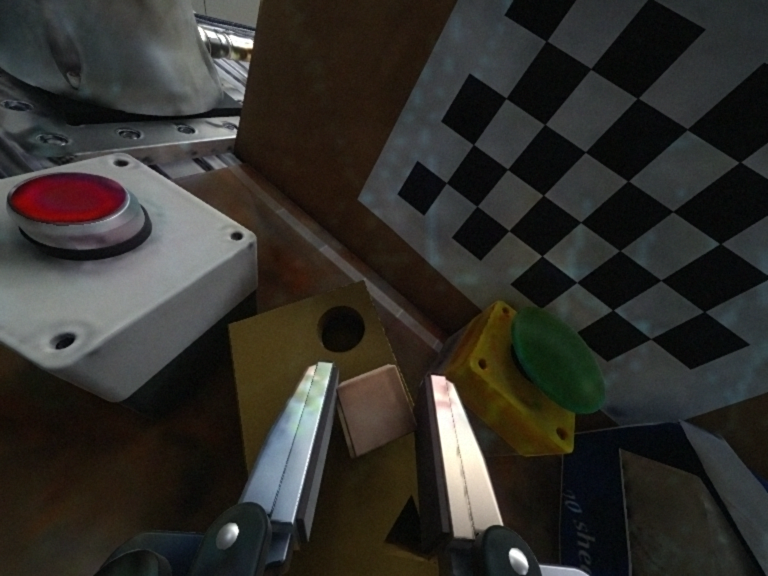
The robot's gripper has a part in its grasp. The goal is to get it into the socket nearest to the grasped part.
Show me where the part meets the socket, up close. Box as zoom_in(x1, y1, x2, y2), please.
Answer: zoom_in(270, 320, 460, 510)
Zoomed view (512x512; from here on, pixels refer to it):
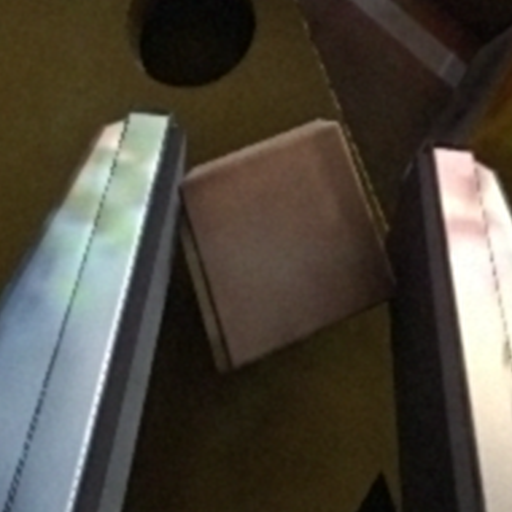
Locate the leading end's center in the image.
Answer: (279, 213)
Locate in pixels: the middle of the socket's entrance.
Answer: (267, 257)
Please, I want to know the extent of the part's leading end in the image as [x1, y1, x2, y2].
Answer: [189, 118, 370, 316]
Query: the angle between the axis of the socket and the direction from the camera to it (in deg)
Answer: 2.5
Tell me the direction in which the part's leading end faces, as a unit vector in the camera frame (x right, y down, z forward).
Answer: [-0.09, 0.28, 0.96]
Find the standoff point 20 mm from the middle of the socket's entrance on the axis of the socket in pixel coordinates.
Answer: (262, 264)
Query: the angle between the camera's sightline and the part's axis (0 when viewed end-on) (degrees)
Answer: 8.4
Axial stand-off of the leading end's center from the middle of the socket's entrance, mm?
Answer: Unclear from nearly end-on: probably 2 to 14 mm. A side view would help.
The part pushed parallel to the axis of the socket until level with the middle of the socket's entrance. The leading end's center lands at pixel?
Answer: (279, 214)
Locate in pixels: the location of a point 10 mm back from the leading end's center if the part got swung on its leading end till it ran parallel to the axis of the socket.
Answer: (278, 211)
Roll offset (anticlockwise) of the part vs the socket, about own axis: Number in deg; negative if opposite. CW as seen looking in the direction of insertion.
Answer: -0.8
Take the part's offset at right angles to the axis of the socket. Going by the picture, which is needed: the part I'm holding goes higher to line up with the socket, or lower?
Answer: lower
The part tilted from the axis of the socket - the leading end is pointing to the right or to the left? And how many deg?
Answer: 3.6° left
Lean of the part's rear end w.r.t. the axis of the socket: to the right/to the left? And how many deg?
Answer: 3.6° right
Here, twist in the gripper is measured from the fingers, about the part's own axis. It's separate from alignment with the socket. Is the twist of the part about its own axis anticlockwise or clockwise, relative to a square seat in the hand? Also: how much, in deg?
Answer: 26.5° anticlockwise
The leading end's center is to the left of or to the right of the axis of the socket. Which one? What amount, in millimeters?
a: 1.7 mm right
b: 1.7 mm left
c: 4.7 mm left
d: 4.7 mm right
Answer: a
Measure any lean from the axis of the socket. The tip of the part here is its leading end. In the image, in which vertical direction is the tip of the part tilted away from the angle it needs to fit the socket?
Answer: Up
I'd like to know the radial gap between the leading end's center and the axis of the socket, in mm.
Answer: 5.9
